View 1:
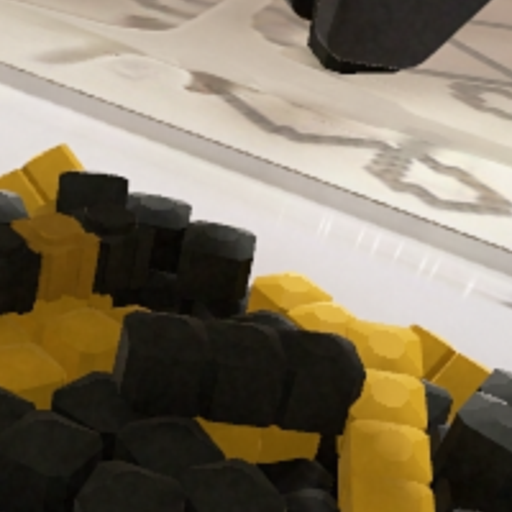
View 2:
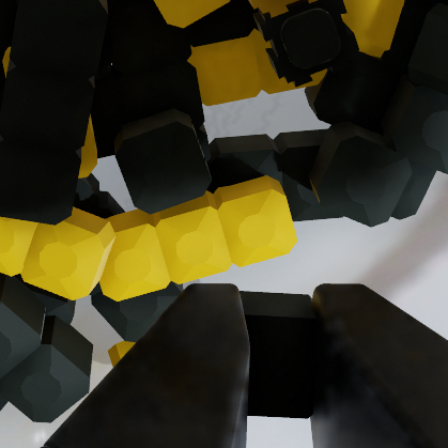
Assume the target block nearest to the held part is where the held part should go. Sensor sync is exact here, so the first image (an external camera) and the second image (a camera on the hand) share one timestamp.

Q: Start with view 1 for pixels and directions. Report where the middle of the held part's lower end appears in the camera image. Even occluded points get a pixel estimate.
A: [354, 56]
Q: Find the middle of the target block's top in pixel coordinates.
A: [330, 312]
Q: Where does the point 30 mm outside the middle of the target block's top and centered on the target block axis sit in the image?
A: [388, 58]
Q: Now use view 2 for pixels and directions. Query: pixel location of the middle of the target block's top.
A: [195, 248]
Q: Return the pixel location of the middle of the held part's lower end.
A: [269, 340]
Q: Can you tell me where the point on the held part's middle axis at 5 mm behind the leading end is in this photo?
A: [275, 361]
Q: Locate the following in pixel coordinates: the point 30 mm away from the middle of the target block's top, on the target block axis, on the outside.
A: [222, 367]
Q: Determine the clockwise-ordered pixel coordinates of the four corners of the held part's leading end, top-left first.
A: [223, 289], [323, 295], [315, 390], [216, 385]
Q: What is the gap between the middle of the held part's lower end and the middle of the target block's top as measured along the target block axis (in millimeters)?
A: 28.4 mm
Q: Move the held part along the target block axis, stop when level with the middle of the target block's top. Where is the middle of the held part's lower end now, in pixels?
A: [235, 233]
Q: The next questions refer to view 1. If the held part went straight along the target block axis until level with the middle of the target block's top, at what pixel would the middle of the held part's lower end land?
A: [302, 293]
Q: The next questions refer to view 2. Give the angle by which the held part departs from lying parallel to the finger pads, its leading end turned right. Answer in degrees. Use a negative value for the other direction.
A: 0
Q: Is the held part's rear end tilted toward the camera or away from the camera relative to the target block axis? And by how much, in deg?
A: toward, 4°
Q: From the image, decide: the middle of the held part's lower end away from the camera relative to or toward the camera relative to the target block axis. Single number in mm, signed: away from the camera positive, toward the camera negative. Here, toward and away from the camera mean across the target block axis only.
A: -0.5
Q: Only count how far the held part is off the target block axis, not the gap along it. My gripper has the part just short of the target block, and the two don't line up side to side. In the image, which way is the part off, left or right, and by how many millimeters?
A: Right, 4.4 mm
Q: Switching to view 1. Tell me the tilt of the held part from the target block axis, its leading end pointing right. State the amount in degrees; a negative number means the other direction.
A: 2
